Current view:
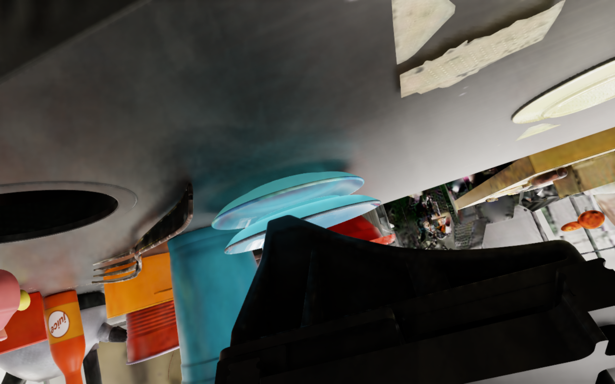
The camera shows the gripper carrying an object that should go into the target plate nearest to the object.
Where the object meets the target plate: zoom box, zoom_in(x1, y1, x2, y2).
zoom_in(120, 40, 420, 340)
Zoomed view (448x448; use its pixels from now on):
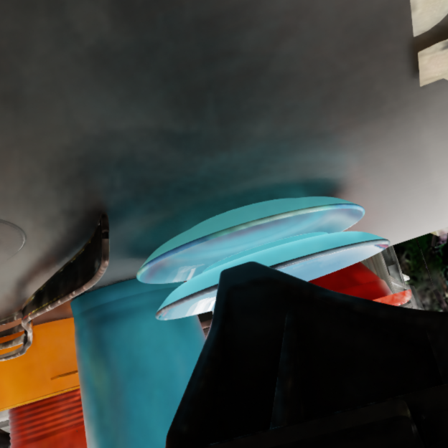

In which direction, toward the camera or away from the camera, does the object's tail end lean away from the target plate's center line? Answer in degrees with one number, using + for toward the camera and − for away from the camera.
0

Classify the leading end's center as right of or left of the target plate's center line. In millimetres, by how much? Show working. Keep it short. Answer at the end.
Leading end at (265, 254), target plate at (253, 248)
Gap along the axis ≈ 4.5 mm
Pushed straight in, it lands at (262, 243)
Its miss has a component of 10.2 px right
Scale that way ≈ 2.38 px/mm
Offset = 10.2 / 2.38 = 4.3 mm
=> Right, 4.3 mm
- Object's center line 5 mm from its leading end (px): (269, 265)
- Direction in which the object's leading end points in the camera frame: [-0.30, -0.94, 0.18]
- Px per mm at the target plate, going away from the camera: 0.4
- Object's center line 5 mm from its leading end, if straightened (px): (269, 265)
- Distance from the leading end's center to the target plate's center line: 6.5 mm
